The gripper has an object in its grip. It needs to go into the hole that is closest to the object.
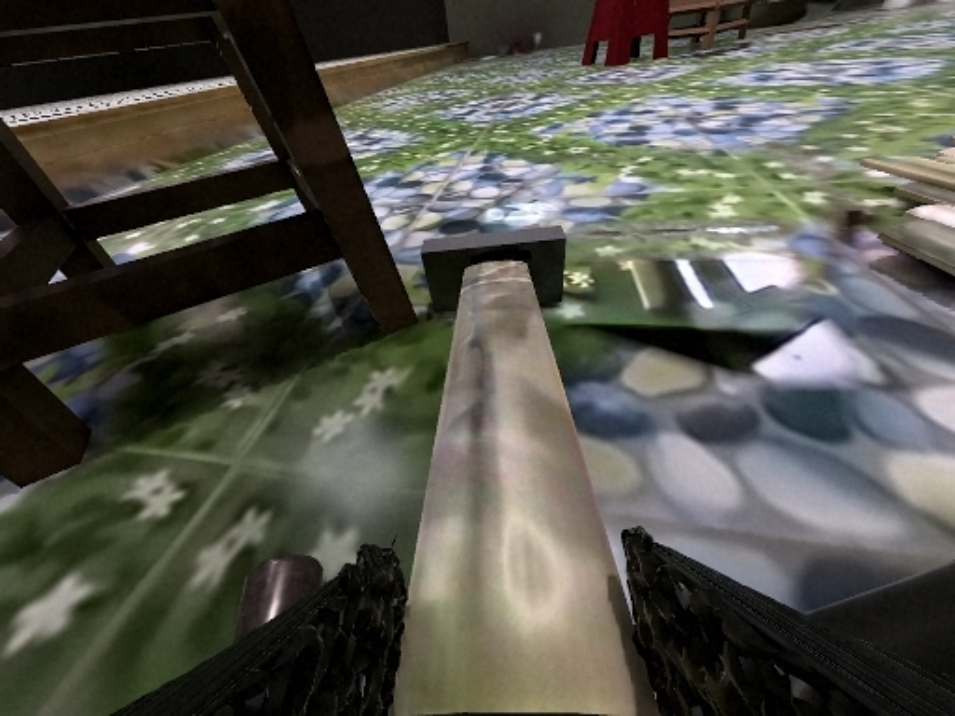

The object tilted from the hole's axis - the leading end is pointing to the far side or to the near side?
Far side

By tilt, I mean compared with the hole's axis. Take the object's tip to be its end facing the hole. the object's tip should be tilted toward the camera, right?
yes

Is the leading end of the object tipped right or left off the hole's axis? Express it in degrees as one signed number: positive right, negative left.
0

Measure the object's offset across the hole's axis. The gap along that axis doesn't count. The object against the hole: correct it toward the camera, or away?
toward the camera

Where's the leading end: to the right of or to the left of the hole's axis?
Left

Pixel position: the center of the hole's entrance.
[500, 255]

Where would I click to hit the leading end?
[495, 267]

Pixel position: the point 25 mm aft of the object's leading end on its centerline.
[496, 278]

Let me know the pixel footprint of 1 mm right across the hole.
1.3

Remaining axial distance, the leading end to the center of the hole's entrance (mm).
Hard to tell at this size: about 0 to 29 mm. A closer look would settle it.

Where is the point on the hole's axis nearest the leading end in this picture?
[501, 261]

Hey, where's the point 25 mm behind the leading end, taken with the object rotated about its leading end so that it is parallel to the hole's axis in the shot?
[496, 284]

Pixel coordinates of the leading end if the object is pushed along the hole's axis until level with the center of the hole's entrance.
[495, 261]
